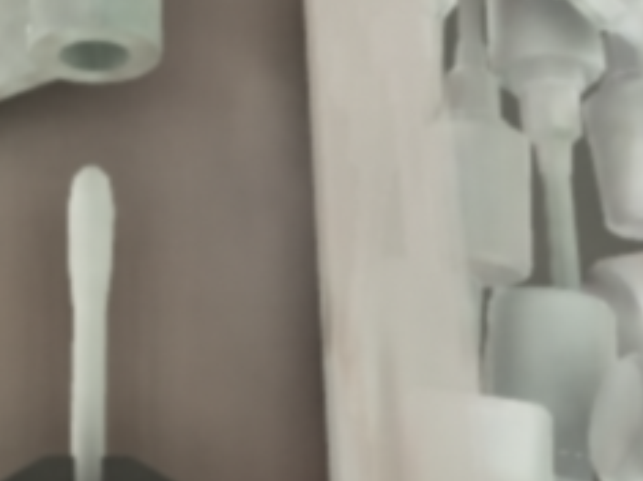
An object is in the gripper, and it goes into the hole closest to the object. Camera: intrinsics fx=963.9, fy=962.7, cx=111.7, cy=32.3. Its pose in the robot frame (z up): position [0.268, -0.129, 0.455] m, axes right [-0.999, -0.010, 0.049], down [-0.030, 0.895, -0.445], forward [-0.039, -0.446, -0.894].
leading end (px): (91, 167)
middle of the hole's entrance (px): (94, 56)
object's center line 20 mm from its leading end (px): (88, 394)
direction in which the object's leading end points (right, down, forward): [0.00, -0.95, 0.32]
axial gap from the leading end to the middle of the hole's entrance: 9.9 mm
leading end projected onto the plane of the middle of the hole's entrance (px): (93, 70)
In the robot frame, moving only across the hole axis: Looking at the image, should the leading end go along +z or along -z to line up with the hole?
+z
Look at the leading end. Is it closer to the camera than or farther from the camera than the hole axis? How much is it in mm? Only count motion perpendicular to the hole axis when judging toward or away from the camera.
farther, 3.4 mm
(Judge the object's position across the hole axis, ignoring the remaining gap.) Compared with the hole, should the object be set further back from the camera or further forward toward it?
Further forward
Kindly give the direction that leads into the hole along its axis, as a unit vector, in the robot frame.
[0.00, -1.00, 0.00]
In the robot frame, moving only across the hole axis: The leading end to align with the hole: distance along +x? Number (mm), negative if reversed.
0.0
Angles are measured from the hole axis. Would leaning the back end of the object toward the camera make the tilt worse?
No
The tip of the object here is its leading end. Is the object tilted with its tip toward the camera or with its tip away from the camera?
It's tilted 8° with its tip toward the camera.
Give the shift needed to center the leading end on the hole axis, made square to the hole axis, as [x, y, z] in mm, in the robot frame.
[0.0, 0.0, 3.4]
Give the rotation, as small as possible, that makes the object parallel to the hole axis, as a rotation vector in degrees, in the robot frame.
[8, 0, -1]
